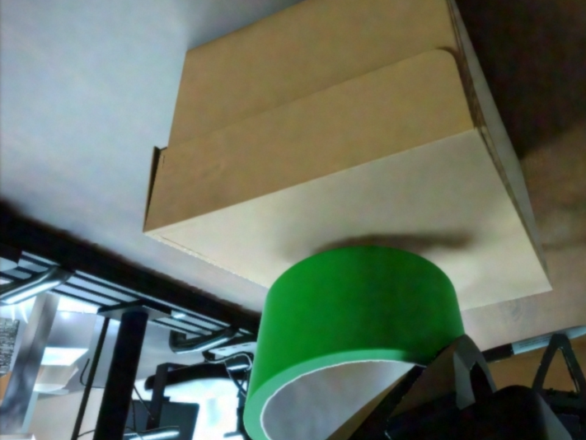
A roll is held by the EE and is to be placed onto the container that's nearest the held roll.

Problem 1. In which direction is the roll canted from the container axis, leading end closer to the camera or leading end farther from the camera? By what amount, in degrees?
farther, 21.5°
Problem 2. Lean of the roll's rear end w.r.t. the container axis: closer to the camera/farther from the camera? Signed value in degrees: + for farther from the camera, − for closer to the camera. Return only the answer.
-21.5
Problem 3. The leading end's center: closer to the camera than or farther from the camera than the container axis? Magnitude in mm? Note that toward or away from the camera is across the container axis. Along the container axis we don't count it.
closer, 9 mm
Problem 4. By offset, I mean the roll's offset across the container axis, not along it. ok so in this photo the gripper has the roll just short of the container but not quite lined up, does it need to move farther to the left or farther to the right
farther to the right
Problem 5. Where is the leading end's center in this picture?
[362, 313]
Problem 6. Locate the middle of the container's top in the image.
[400, 271]
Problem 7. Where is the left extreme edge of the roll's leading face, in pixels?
[264, 323]
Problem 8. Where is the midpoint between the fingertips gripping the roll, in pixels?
[454, 345]
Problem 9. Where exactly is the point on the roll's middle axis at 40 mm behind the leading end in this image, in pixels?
[364, 395]
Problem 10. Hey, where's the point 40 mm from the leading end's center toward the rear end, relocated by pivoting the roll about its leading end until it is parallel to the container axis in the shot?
[367, 407]
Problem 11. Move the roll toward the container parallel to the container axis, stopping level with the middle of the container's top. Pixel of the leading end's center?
[360, 268]
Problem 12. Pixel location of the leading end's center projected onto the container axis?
[405, 314]
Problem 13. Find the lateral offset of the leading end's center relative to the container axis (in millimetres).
22 mm
